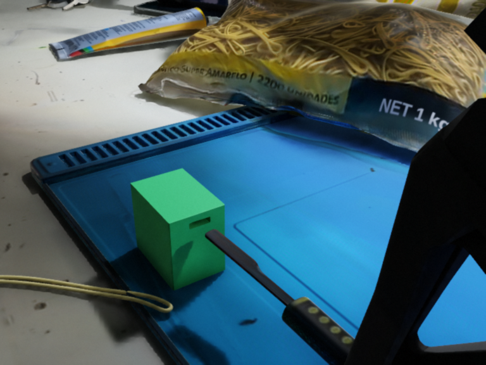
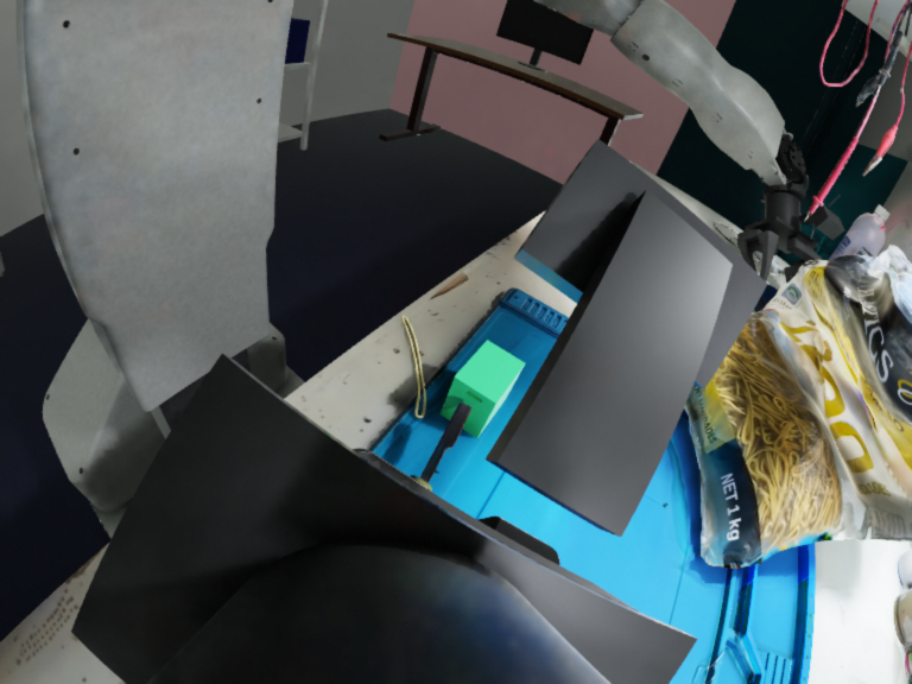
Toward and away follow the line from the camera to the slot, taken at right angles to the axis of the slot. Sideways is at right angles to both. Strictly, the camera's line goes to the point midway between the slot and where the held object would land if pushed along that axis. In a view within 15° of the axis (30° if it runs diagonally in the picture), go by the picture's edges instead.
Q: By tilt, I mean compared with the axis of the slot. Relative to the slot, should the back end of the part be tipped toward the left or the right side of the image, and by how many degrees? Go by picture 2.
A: Toward the left side, 7.8 degrees
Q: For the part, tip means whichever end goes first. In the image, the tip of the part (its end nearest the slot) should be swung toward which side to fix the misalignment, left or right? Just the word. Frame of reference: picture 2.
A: right
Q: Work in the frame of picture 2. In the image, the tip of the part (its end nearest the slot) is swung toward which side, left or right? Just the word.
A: left
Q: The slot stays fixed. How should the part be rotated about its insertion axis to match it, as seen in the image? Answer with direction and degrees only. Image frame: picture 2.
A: counterclockwise 10.7 degrees
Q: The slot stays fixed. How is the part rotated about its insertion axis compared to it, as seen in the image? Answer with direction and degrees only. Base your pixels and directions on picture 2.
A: clockwise 10.7 degrees
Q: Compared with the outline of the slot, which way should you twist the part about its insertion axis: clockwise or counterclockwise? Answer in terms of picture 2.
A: Twist it counterclockwise.
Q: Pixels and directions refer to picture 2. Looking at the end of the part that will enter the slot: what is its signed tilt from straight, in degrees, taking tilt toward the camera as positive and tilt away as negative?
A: 6.0°
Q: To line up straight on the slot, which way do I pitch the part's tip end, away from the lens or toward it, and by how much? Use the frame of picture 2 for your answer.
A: Away from the lens, 6.0°
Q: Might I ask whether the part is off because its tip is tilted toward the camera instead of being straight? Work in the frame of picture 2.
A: Yes
